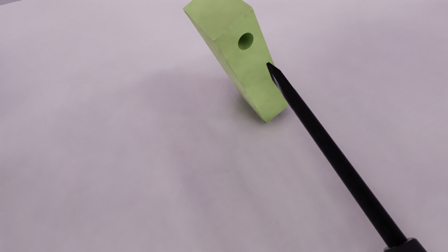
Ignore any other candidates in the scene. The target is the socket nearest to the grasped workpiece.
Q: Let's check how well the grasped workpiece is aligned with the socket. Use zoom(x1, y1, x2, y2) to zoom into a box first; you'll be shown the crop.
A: zoom(220, 0, 350, 130)
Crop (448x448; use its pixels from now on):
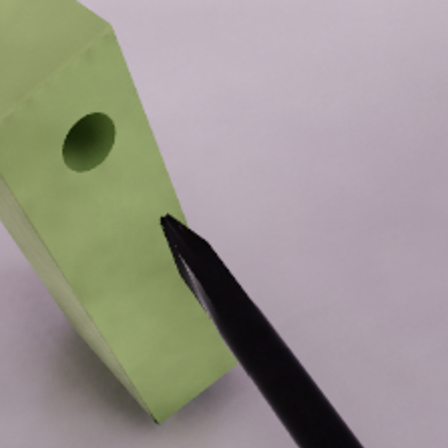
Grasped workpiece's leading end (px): [164, 218]
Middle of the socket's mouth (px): [89, 143]
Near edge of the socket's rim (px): [71, 127]
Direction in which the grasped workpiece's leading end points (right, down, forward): [-0.36, -0.78, 0.51]
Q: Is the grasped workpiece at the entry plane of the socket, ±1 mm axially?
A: No
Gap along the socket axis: 13 mm
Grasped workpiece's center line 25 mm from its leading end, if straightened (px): [320, 356]
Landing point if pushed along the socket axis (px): [104, 165]
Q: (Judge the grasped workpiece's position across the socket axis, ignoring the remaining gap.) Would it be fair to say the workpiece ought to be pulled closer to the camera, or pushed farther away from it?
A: pulled
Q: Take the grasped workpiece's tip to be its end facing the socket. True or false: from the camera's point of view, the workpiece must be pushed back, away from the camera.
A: False
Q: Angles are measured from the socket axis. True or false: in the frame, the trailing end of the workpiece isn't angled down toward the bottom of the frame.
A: False
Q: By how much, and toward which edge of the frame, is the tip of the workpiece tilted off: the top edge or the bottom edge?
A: 9° toward the top edge
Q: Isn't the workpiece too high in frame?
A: No
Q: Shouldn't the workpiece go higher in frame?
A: Yes
